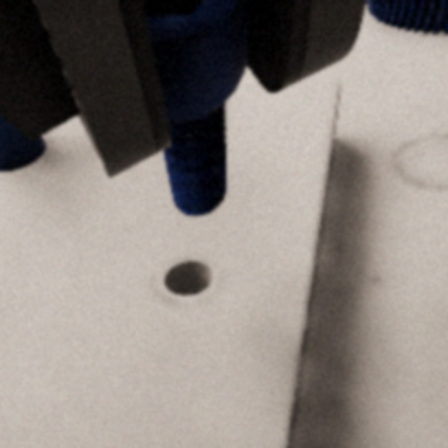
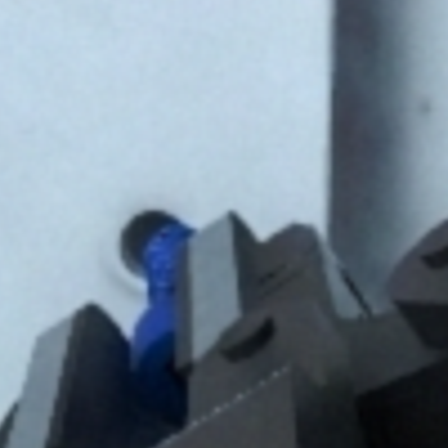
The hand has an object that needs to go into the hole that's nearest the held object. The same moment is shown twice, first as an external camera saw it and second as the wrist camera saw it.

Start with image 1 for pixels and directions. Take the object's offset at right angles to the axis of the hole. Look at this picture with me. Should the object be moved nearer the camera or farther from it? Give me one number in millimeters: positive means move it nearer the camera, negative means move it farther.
-1 mm
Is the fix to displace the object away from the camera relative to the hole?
Yes
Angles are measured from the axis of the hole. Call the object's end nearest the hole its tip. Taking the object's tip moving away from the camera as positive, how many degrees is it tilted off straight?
23°
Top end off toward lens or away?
toward
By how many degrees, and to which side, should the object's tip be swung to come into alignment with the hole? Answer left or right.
2 degrees, left
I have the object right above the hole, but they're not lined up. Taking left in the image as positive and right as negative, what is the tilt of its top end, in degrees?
2°
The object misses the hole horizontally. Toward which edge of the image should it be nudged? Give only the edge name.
left
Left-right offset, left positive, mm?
-3 mm
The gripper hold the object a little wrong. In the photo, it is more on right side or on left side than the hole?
Right side
